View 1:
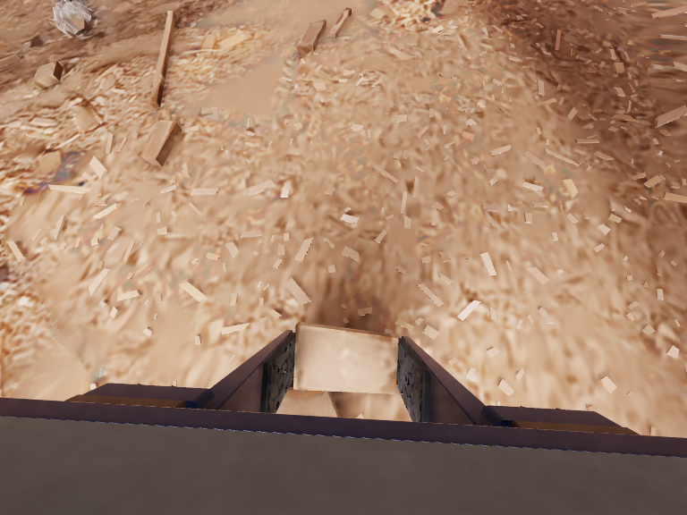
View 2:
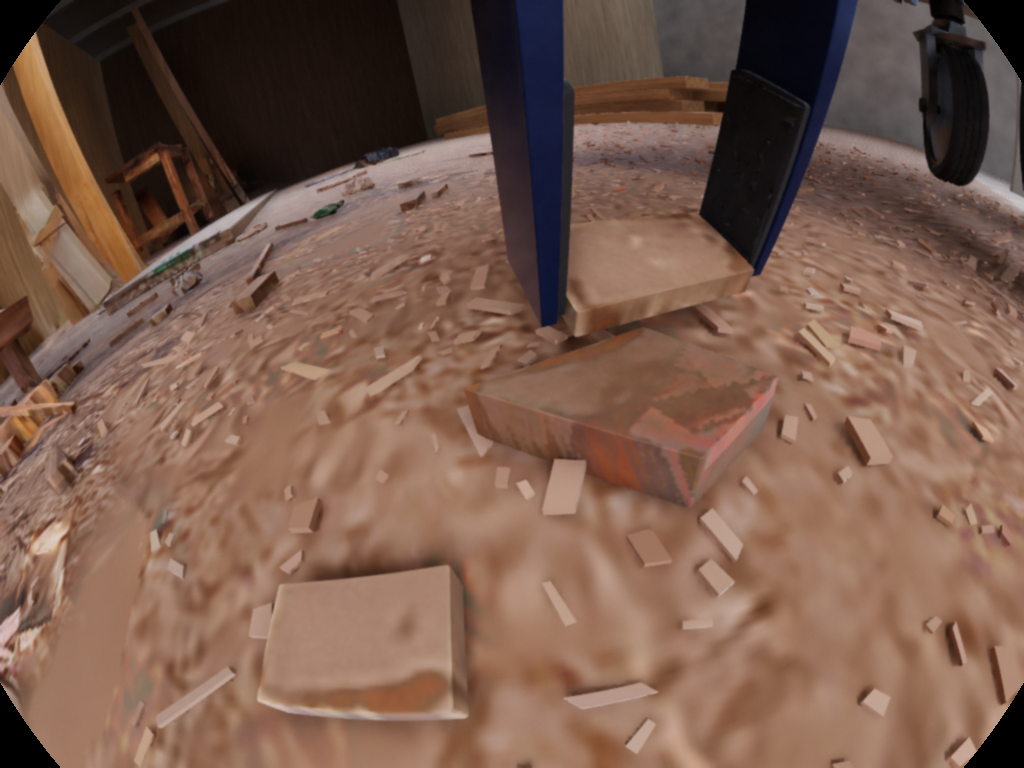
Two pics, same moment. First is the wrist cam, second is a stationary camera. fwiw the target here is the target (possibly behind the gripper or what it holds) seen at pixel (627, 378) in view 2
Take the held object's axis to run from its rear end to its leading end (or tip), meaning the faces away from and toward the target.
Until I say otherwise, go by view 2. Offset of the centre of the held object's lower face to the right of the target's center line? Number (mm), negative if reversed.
+3.1

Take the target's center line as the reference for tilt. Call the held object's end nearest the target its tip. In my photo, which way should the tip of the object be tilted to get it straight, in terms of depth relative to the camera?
Toward the camera

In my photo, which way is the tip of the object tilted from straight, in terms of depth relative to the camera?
Away from the camera

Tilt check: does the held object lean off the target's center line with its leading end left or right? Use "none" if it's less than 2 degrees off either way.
left

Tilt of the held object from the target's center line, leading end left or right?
left

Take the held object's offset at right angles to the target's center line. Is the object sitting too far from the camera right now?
Yes
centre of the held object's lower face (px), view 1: [346, 354]
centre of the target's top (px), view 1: [299, 420]
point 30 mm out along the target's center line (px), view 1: [287, 433]
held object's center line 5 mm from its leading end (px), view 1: [346, 357]
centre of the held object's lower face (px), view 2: [639, 270]
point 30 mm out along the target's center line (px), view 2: [622, 230]
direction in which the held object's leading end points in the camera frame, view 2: [0.06, 0.58, 0.81]
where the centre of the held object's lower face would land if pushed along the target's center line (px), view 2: [639, 289]
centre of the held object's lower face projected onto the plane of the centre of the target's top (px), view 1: [346, 354]
